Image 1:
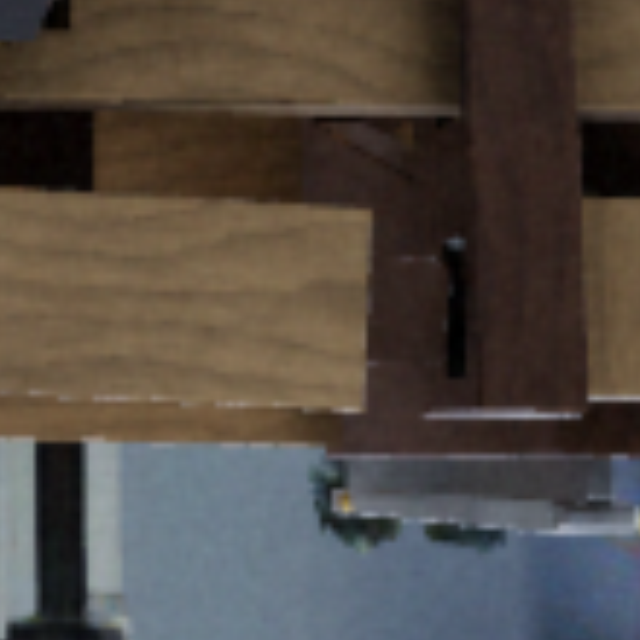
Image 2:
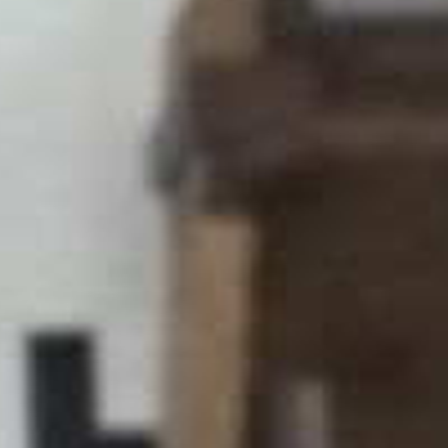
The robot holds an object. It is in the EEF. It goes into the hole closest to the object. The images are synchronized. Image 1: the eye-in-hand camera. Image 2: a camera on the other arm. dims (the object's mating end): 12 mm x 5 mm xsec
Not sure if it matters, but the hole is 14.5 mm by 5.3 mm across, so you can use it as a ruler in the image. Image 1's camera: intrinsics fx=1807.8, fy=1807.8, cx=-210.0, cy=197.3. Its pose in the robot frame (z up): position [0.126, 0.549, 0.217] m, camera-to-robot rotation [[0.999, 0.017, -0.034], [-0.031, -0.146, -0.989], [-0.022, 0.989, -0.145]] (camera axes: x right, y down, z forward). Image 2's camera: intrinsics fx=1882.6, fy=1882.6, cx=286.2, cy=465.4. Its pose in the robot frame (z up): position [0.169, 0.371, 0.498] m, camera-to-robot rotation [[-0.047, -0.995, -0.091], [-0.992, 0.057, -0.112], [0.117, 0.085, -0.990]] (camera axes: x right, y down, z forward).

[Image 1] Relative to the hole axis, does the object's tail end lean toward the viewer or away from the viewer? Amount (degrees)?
6° toward
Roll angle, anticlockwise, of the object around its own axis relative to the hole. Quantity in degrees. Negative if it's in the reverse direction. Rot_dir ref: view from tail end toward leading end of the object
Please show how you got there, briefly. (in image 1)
Across its leading end, its midline runs from (440, 364) to (444, 261)
Matched to the hole, that would run from (442, 364) to (442, 262)
So it's rolled about 6° clockwise
Final answer: -6
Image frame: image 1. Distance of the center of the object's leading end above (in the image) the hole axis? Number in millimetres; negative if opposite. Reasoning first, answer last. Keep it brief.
Leading end at (442, 312), hole at (453, 308)
Gap along the axis ≈ 2.1 mm
Pushed straight in, it lands at (461, 313)
Its miss has a component of 5.1 px toward the bottom of the picture
Scale that way ≈ 8.97 px/mm
Offset = 5.1 / 8.97 = 0.6 mm
Final answer: -0.6
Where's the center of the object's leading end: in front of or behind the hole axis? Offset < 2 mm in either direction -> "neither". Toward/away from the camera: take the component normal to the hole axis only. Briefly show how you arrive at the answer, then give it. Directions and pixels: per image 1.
Image 1: leading end at (442, 312), hole at (453, 308)
Image 2: leading end at (213, 155), hole at (227, 142)
Let g be the gap along the axis, d the offset away from image 1's camera, and s the offset downward in image 1
s ≈ 0.6 mm
In image 1 it looks 1.2 mm out along the axis: 0.95 g + 0.31 d = 1.2
In image 2 it looks -2.4 mm across the axis (right is positive): 0.98 d + 0.18 s = -2.4
Solving: g = 2.1 mm, d = -2.6 mm
Final answer: in front
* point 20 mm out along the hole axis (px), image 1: (274, 304)
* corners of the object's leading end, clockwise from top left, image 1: (436, 261), (453, 261), (449, 365), (432, 363)
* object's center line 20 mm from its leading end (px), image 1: (266, 303)
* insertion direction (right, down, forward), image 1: [1.00, 0.02, -0.03]
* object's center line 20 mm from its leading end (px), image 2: (206, 282)
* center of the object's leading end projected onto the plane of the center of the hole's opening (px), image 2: (212, 142)
